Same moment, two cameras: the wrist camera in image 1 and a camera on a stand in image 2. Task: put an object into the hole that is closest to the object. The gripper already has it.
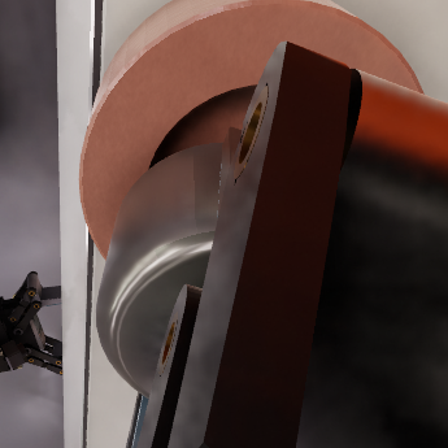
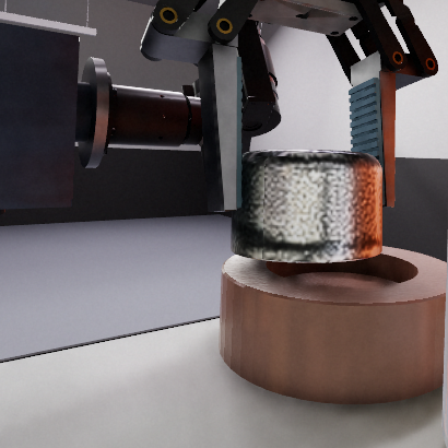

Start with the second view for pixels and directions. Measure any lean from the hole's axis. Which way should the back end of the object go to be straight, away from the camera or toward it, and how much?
Toward the camera, 3.3 degrees.

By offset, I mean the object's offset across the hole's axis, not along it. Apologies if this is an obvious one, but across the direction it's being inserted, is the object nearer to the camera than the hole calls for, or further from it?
nearer

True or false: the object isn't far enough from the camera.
True

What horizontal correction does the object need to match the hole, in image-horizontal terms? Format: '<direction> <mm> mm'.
right 15.2 mm

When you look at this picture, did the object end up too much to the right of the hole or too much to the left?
left
